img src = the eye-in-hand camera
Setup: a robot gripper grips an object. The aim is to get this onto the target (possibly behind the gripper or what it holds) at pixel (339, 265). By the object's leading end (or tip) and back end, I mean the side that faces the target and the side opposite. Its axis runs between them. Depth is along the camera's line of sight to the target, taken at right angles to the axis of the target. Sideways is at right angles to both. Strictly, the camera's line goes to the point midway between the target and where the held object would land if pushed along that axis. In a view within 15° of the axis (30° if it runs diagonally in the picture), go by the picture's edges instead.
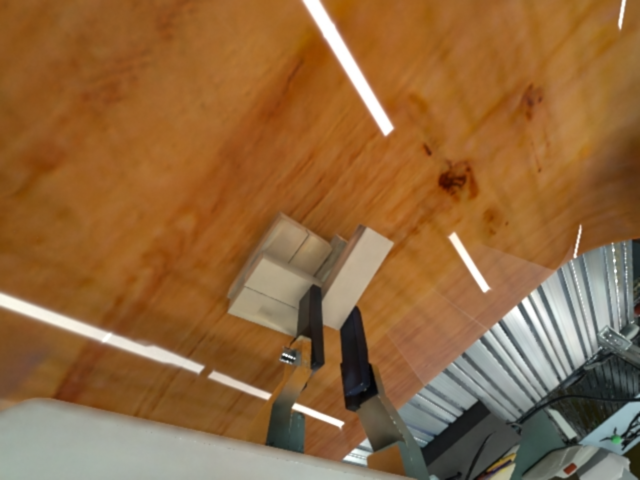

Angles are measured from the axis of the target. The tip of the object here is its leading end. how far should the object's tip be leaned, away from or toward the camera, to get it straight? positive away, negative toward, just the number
-8°
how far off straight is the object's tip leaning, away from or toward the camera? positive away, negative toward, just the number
+8°
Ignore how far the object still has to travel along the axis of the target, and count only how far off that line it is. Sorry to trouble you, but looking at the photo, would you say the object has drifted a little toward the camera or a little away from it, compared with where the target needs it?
toward
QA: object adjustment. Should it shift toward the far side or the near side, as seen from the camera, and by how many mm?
Far side, 2.2 mm
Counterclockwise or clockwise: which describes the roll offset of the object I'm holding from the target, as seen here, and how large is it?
Counterclockwise, 3°.
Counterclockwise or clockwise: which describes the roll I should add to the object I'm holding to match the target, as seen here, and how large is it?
Clockwise, 3°.
